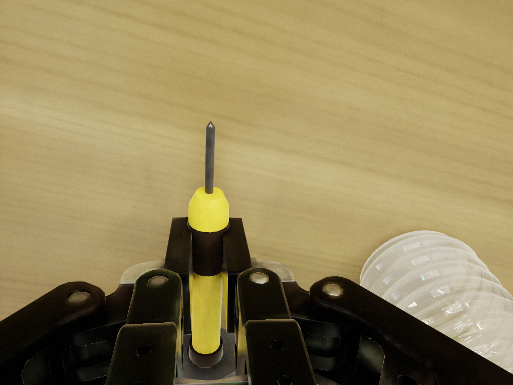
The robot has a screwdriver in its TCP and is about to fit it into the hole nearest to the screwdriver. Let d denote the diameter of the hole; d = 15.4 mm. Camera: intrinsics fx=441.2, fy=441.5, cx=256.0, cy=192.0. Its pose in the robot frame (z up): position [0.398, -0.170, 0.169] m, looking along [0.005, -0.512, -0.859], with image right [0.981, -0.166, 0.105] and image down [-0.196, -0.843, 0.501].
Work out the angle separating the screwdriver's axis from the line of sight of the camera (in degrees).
39°
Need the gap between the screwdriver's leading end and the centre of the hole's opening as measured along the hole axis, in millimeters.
2.1 mm
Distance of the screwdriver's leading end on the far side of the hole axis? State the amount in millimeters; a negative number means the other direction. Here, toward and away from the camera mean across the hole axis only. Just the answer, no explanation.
-5.0
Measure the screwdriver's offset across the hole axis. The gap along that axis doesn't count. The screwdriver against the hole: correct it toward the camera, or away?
away
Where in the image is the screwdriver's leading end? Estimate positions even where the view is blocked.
[205, 357]
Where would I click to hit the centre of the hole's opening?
[205, 351]
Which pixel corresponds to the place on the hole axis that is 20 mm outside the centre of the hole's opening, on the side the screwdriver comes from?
[206, 317]
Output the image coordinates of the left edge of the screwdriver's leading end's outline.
[191, 357]
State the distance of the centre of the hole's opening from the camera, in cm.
20.1 cm
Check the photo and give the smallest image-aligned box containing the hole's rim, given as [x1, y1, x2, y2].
[187, 337, 223, 366]
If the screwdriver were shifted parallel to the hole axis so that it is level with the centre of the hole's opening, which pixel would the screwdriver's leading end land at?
[205, 361]
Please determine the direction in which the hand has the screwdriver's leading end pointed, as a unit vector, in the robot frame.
[-0.24, -0.97, -0.01]
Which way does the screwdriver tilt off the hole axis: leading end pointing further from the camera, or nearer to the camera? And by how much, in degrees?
Further, 1°
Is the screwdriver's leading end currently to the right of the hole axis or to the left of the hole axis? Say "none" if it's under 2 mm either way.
none
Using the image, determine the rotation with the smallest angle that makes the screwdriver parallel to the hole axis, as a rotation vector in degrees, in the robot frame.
[-1, 0, -1]
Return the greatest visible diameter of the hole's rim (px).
36 px
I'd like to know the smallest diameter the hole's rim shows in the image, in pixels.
29 px
